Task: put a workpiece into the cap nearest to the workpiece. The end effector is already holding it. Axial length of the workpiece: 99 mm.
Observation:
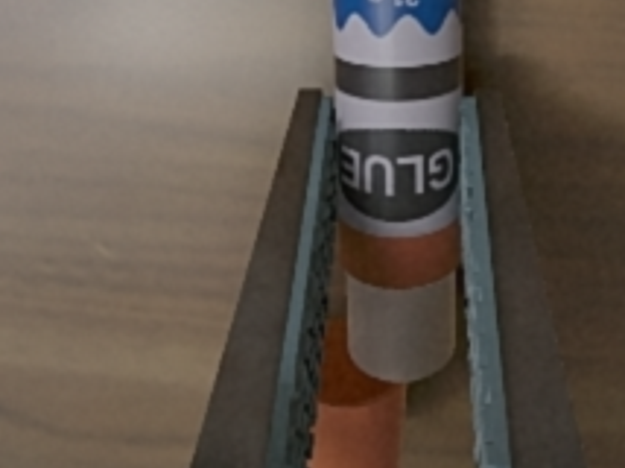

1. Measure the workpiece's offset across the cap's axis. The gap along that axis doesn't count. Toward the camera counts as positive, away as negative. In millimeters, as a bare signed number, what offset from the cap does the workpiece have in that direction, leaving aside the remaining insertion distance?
1.5

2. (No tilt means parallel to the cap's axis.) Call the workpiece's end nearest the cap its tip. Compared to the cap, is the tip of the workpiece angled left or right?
Right.

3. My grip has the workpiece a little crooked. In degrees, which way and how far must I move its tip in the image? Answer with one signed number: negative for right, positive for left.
4.8°
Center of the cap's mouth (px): [348, 358]
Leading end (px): [401, 340]
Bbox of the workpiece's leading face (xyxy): [348, 304, 454, 382]
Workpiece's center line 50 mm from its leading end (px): [398, 112]
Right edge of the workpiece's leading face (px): [454, 339]
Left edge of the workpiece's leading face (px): [348, 340]
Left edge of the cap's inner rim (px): [294, 354]
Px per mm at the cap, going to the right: 4.6
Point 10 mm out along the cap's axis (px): [351, 314]
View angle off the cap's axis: 51.7°
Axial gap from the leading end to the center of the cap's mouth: 6.0 mm
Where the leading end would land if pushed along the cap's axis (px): [399, 367]
